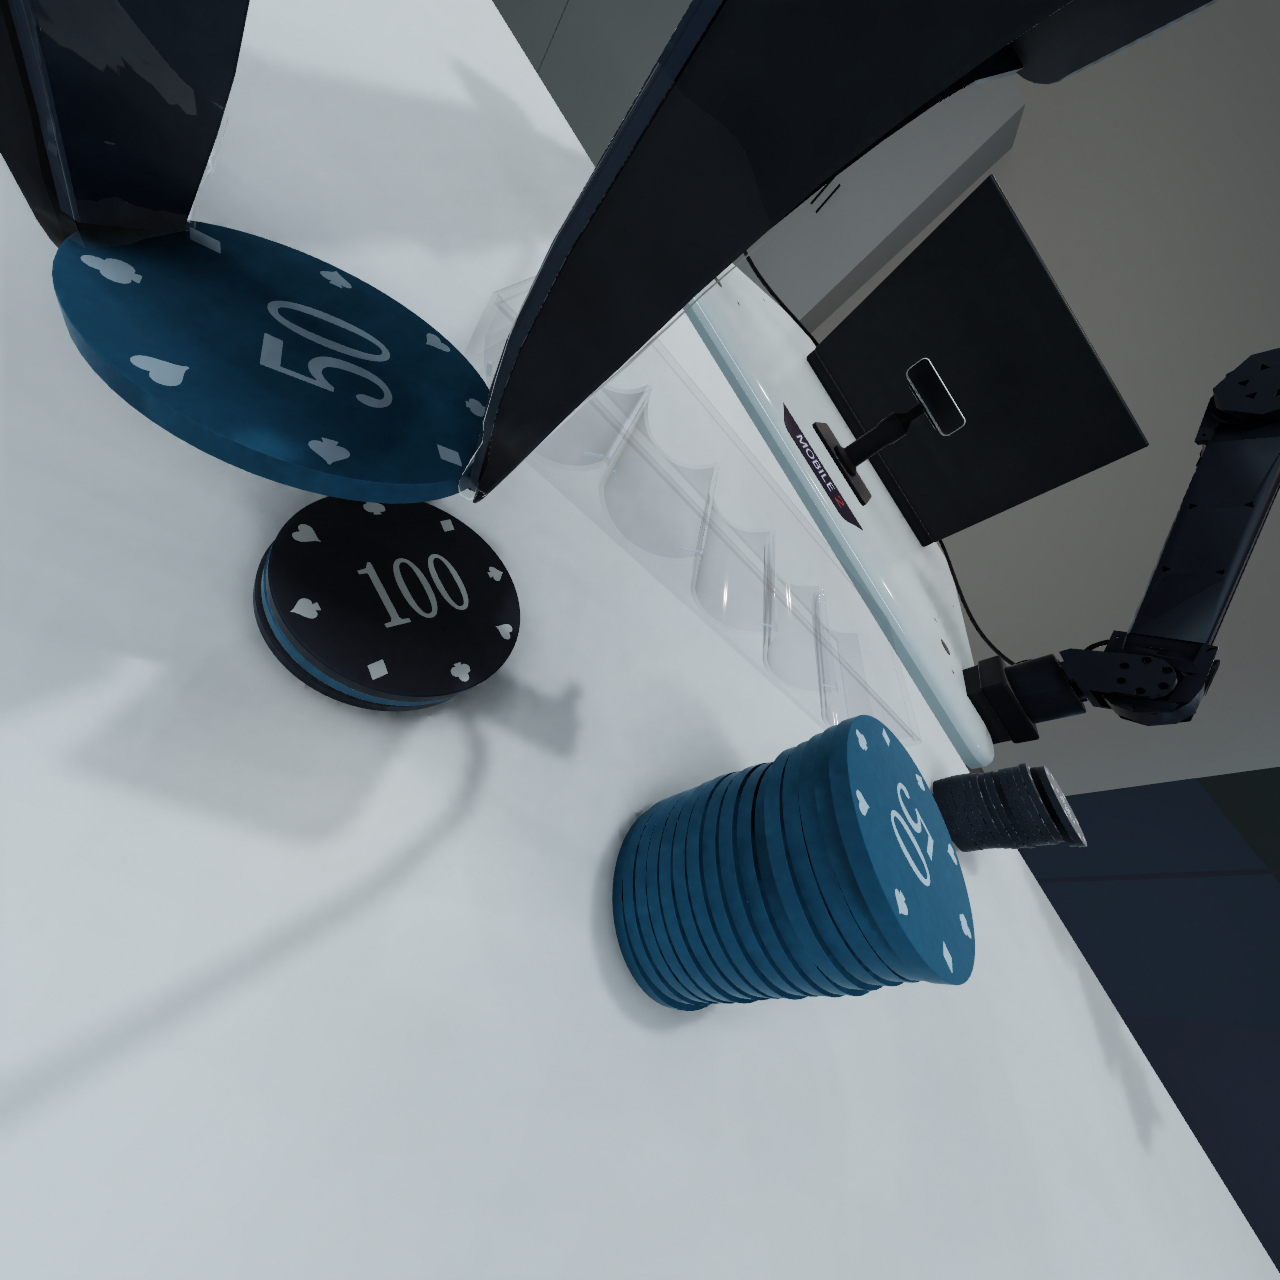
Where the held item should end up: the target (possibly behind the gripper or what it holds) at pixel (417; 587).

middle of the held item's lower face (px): (331, 376)
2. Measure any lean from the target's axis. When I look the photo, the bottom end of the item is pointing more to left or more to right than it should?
right
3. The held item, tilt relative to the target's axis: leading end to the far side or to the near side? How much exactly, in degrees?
near side, 3°
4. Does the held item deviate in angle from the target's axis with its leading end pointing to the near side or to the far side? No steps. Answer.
near side
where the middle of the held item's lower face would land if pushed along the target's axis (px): (296, 500)
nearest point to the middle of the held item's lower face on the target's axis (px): (478, 503)
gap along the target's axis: 2.4 cm
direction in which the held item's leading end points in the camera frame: [-0.56, 0.50, 0.66]
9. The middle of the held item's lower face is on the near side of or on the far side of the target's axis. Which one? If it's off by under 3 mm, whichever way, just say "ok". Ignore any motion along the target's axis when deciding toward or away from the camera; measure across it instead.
far side
